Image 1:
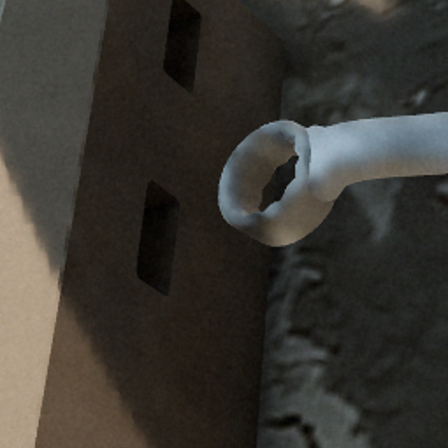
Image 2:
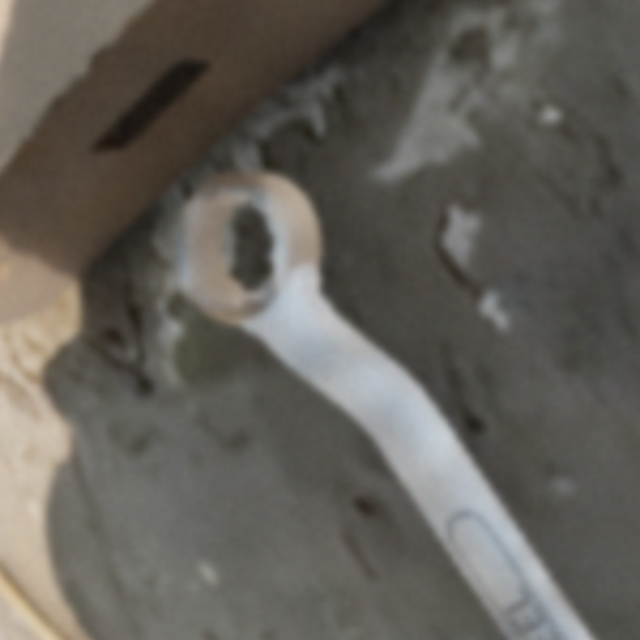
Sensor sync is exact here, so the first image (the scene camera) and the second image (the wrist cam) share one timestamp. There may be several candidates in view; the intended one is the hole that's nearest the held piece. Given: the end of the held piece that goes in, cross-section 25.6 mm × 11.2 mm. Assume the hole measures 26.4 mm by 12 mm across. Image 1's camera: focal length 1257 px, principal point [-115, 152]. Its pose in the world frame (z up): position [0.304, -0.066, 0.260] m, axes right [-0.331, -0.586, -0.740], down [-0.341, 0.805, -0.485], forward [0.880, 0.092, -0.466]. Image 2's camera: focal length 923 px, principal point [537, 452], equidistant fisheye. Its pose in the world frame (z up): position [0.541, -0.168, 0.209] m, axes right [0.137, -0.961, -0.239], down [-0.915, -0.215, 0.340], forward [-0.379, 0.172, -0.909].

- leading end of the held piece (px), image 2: [211, 189]
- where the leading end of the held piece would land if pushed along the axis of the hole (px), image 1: [157, 226]
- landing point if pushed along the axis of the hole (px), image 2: [155, 98]
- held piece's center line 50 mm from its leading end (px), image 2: [360, 423]
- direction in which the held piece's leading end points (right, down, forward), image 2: [-0.55, -0.83, -0.04]
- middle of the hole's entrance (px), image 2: [149, 107]
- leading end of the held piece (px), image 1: [232, 204]
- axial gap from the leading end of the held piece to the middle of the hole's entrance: 21 mm

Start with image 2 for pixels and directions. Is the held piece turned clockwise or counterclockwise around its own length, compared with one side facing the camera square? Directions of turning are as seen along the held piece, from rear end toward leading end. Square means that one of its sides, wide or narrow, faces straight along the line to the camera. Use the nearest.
counterclockwise

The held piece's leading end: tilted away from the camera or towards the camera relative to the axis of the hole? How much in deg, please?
away, 7°

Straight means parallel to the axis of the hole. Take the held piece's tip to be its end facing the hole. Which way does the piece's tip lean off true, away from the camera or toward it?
Away
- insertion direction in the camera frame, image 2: [-0.54, -0.83, -0.17]
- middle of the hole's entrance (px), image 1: [158, 237]
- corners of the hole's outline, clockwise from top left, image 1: [148, 177], [180, 201], [168, 298], [135, 275]

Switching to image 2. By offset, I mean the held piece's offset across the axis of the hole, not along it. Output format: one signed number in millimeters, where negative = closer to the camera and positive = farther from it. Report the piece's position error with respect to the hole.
-2
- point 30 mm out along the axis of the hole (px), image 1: [269, 205]
